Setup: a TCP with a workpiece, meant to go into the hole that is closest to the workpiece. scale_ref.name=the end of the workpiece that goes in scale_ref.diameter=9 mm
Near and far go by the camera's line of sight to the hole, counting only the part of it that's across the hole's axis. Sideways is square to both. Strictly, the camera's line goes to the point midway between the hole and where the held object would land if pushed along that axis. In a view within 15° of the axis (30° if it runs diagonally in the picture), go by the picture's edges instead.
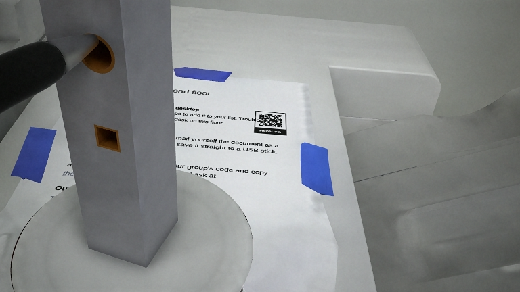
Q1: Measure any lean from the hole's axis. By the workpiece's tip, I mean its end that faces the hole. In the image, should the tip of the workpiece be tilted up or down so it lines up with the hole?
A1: up
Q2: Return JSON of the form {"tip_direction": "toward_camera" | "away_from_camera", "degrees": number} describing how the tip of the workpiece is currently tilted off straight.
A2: {"tip_direction": "away_from_camera", "degrees": 4}
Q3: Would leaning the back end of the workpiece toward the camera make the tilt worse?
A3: Yes
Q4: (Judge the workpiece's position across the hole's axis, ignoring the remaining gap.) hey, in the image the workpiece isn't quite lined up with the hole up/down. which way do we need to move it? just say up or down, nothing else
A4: down
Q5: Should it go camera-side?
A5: No.
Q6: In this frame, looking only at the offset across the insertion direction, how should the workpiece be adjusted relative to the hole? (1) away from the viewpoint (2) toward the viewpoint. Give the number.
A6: 1
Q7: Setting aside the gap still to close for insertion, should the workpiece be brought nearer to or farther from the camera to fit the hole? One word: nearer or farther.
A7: farther
